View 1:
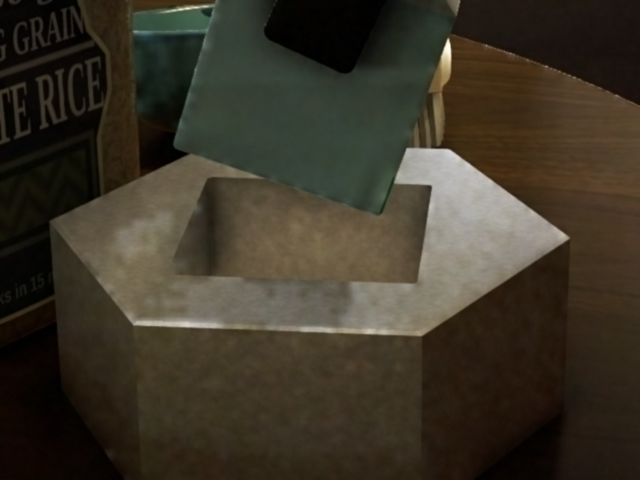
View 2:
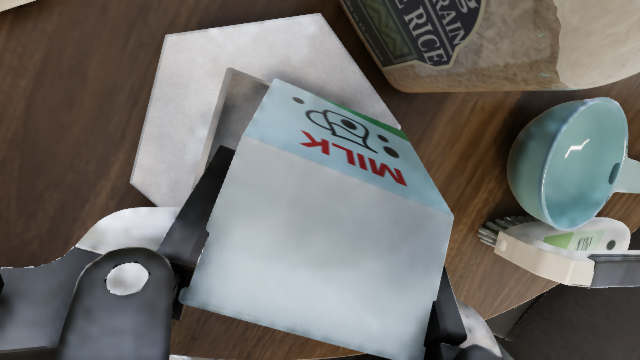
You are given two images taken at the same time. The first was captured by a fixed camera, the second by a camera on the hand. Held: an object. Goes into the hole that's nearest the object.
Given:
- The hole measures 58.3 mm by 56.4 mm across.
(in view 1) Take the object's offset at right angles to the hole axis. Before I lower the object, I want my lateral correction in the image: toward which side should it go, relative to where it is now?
The right.
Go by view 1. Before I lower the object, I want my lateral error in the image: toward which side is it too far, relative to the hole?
The left.
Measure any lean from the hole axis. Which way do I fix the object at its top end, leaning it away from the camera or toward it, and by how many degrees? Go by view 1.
Away from the camera, 8°
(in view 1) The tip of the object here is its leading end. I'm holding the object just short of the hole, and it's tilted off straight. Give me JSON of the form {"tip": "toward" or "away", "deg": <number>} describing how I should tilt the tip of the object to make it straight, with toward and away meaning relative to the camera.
{"tip": "toward", "deg": 8}
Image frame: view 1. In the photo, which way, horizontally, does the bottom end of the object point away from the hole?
Left
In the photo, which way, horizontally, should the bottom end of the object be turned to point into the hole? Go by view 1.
Right
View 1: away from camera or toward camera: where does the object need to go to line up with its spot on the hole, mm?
toward camera, 15.8 mm
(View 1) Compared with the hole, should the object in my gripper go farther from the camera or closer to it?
It should go closer to the camera.
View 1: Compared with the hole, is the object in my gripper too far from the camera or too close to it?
It's too far from the camera.
